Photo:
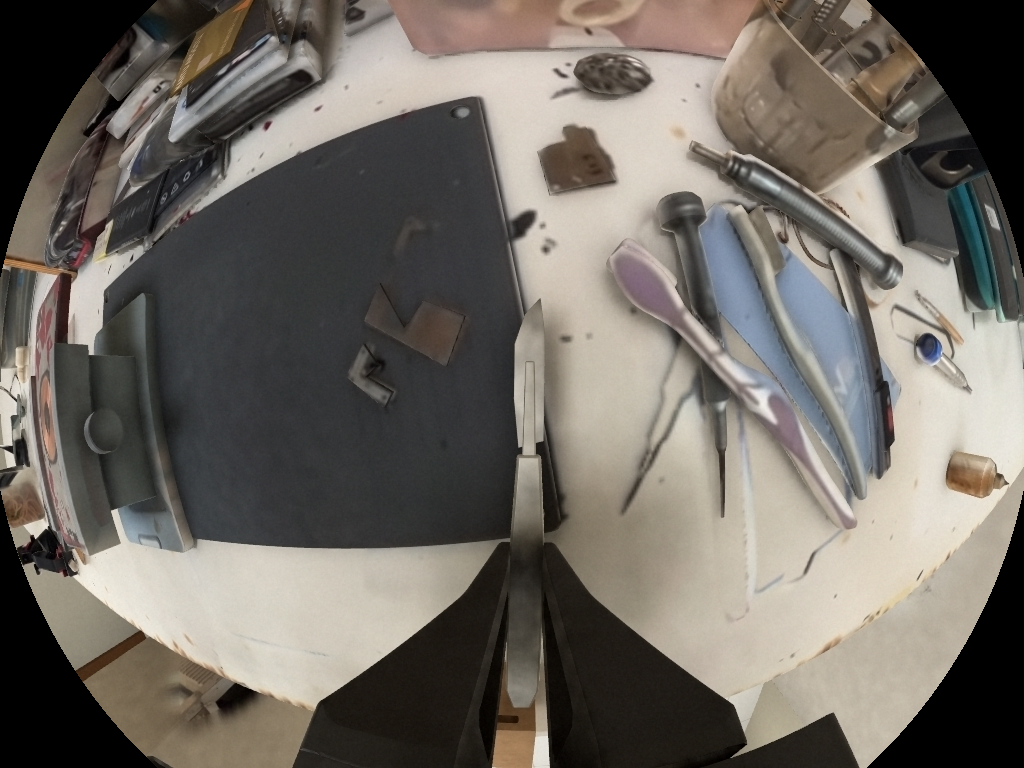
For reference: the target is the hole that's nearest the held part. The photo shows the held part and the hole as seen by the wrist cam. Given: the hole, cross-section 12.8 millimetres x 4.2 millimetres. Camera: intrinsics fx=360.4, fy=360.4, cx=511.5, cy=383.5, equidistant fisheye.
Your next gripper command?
Tilt the held part's rear end 4° toward the viewer, pivoting on its leading end. Shift the held part 7.2 mm to the left and 0.6 mm away from the viewer. Then push it straight in.

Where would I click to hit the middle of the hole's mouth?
(502, 718)

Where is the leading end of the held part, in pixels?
(521, 705)

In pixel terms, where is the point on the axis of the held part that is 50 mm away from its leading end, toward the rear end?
(524, 605)

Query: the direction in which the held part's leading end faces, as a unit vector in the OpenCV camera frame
[-0.01, 1.00, -0.06]

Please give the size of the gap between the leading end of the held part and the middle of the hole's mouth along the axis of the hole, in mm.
10.7 mm

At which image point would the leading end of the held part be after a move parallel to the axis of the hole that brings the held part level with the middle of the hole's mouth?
(520, 720)

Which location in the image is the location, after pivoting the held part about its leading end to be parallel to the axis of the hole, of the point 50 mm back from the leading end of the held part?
(525, 612)
